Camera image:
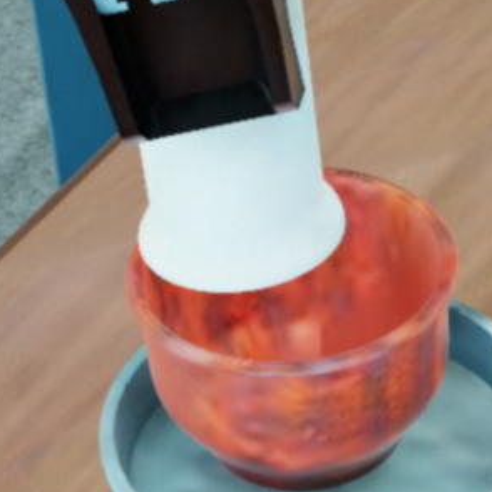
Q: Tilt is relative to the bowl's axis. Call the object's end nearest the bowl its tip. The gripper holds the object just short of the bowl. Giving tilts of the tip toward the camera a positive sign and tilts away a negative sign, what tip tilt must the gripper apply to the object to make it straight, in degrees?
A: -4°
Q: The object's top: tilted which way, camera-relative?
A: Away from the camera.
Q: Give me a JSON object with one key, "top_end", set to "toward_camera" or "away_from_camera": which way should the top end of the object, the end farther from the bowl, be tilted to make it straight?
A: {"top_end": "toward_camera"}
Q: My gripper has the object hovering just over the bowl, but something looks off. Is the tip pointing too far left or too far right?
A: Too far right.
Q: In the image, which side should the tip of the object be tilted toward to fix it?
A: Left
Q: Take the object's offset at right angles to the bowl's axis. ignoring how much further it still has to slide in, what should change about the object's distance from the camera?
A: make it closer
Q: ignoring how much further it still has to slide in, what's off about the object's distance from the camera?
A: it's too far
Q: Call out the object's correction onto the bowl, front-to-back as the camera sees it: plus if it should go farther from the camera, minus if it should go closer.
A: -4.0 mm
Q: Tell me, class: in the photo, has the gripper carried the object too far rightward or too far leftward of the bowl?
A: It has carried it too far leftward.
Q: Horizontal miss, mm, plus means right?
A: -6.4 mm
